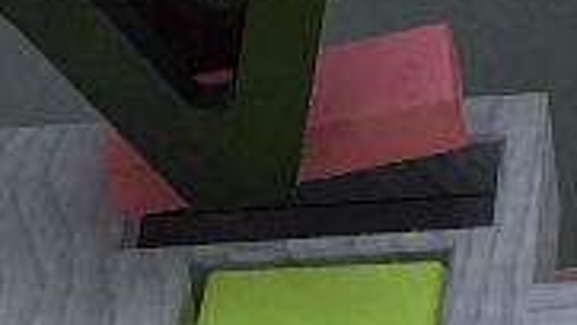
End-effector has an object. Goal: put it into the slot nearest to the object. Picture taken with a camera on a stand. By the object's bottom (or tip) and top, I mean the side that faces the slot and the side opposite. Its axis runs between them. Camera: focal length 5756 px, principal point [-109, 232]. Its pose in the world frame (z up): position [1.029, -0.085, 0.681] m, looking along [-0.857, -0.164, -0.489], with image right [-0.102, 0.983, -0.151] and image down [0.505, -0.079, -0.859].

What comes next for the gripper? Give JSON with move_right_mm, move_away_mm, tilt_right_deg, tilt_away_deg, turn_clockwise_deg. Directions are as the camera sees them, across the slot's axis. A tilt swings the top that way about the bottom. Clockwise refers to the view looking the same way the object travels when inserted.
{"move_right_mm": 1.5, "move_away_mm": -5.2, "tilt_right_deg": 6, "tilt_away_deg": 1, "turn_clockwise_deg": 6}

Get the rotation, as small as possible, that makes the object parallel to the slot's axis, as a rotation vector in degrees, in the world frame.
[-6, -1, 0]

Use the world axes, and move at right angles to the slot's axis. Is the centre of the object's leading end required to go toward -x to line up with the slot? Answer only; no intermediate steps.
No

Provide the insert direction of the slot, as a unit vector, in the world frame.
[0.00, 0.00, -1.00]
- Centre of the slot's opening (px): [309, 191]
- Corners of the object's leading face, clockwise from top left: [119, 144], [461, 71], [469, 149], [119, 222]
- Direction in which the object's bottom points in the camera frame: [0.26, 0.83, 0.49]
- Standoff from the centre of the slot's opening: 4 mm
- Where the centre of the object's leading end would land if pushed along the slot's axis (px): [294, 171]
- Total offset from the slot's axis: 5 mm
